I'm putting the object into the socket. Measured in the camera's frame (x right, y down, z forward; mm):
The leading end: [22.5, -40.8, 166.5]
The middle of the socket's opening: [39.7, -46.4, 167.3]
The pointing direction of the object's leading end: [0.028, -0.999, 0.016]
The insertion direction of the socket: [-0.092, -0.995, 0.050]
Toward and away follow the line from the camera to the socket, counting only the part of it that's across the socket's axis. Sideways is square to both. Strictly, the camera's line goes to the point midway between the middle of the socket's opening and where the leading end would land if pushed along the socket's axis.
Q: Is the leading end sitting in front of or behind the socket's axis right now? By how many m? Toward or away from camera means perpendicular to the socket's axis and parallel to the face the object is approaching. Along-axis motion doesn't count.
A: in front, 0.0043 m
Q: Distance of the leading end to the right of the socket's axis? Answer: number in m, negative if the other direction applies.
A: -0.0172
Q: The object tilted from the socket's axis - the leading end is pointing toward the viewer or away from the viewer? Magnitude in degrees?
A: 0°
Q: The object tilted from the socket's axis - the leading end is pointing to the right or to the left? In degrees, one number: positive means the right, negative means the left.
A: 7
